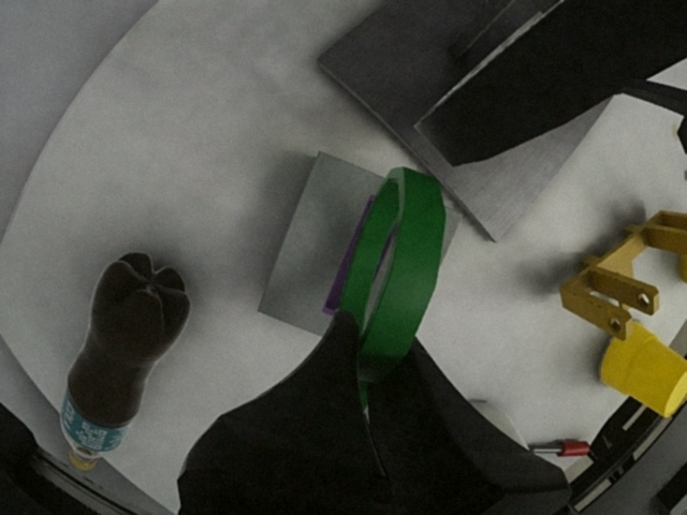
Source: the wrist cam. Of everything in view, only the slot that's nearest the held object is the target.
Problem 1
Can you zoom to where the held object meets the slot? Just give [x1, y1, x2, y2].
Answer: [250, 130, 490, 370]
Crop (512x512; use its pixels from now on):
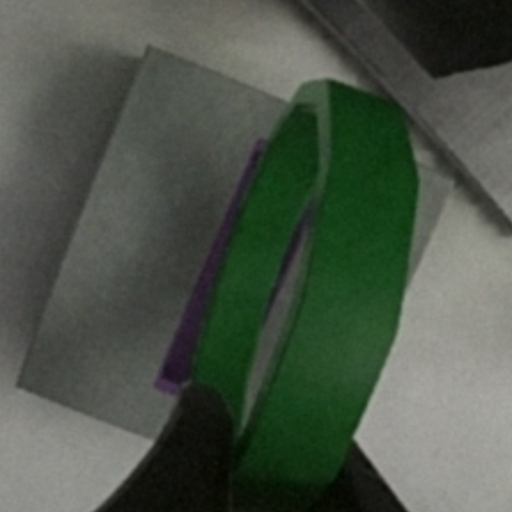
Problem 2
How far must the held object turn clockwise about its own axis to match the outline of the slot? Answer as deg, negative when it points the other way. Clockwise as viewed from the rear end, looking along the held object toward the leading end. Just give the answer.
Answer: 4.9
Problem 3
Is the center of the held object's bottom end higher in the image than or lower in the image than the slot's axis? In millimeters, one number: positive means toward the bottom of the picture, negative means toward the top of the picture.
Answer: -8.1
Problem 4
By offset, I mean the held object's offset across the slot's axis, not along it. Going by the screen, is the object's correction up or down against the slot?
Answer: The correction is down on the screen.
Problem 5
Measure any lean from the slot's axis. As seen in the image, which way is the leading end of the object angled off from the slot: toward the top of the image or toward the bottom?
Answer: top
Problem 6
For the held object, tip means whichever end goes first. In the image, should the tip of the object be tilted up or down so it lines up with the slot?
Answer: down
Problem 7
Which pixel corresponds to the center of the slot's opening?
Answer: [241, 280]
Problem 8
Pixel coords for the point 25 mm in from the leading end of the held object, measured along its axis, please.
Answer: [265, 287]
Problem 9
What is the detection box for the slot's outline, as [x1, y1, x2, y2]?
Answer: [160, 150, 324, 402]
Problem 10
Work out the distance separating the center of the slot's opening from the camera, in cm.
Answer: 16.3 cm
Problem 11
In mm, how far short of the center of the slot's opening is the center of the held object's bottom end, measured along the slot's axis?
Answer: Hard to tell when looking along the axis: roughly 10 to 27 mm. A side view would help.
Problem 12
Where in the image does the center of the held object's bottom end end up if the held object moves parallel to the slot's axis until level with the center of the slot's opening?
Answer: [244, 247]
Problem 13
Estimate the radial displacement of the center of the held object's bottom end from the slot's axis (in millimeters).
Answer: 8.2
